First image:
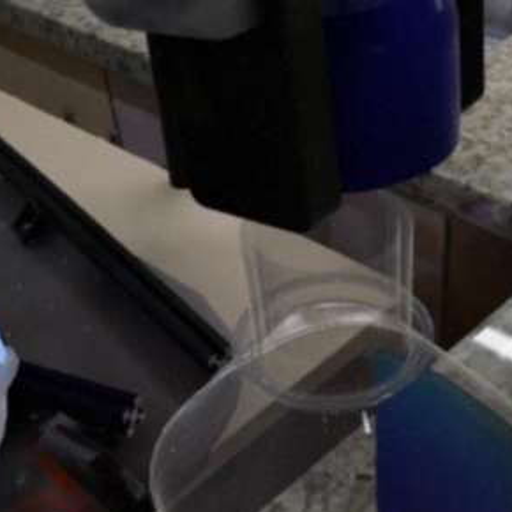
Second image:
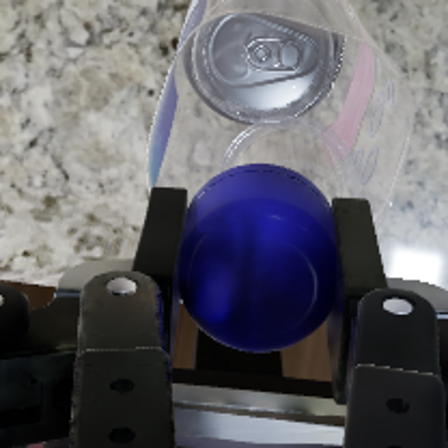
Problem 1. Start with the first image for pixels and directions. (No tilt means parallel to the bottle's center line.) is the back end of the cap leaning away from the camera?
yes
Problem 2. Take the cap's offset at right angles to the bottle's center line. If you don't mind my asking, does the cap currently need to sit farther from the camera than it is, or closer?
closer
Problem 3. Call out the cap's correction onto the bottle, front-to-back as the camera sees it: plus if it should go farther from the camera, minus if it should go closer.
-5.8 mm
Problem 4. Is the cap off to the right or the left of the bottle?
It's off to the right.
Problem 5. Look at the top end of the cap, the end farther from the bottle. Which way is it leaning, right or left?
Left
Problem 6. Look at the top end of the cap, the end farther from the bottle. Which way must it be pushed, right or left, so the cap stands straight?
Right
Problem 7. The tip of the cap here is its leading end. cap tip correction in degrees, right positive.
-2
